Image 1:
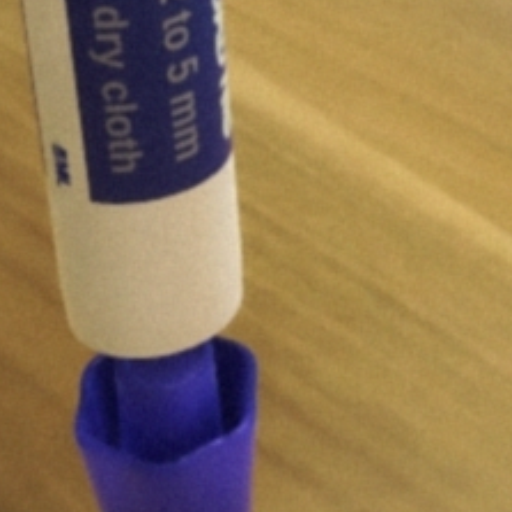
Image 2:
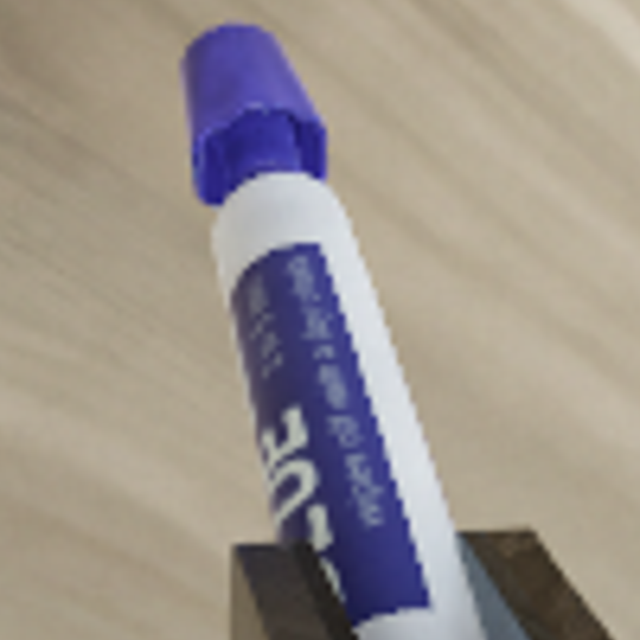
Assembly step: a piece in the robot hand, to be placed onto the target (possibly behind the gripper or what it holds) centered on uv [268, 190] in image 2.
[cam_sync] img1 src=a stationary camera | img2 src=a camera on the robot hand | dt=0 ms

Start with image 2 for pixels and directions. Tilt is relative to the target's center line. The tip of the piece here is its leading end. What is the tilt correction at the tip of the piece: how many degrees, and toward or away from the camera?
9° toward the camera

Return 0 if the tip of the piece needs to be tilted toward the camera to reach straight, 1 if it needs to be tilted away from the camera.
0

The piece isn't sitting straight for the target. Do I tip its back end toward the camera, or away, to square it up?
Away
